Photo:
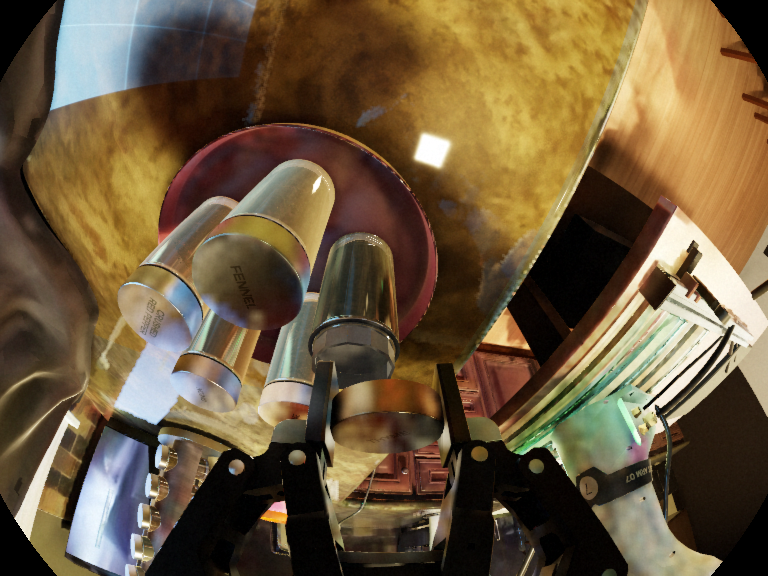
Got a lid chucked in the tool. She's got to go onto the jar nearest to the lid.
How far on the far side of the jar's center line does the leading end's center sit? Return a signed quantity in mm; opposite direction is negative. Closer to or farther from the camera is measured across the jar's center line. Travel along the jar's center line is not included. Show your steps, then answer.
Leading end at (386, 407), jar at (352, 369)
Gap along the axis ≈ 20.7 mm
Pushed straight on, it lands at (385, 366)
Its miss has a component of 4.2 px to the near side
Scale that way ≈ 1.33 px/mm
Offset = 4.2 / 1.33 = 3.2 mm
Answer: -3.2

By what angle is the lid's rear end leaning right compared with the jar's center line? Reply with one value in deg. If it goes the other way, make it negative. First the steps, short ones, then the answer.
Leading end at (386, 407)
10 mm back along its center line: (387, 430)
If it were straight, that would be at (387, 429)
The difference has a component of 0.5 px right
At about 2.66 px/mm, that's 0.5 / 2.66 = 0.2 mm
Its rear end leans asin(0.2 / 10) = 1° that way, so its leading end points left
Answer: 1

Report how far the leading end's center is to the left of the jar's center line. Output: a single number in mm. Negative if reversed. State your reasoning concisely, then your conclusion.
Leading end at (386, 407), jar at (352, 369)
Gap along the axis ≈ 20.7 mm
Pushed straight on, it lands at (385, 366)
Its miss has a component of 33.0 px right
Scale that way ≈ 2.27 px/mm
Offset = 33.0 / 2.27 = 14.5 mm
Answer: -14.5

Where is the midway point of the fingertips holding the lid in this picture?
(385, 375)

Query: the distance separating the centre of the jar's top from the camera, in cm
13.5 cm

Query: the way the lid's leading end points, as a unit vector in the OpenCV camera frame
[-0.03, -0.65, 0.76]

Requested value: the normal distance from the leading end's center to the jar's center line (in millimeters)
14.9 mm
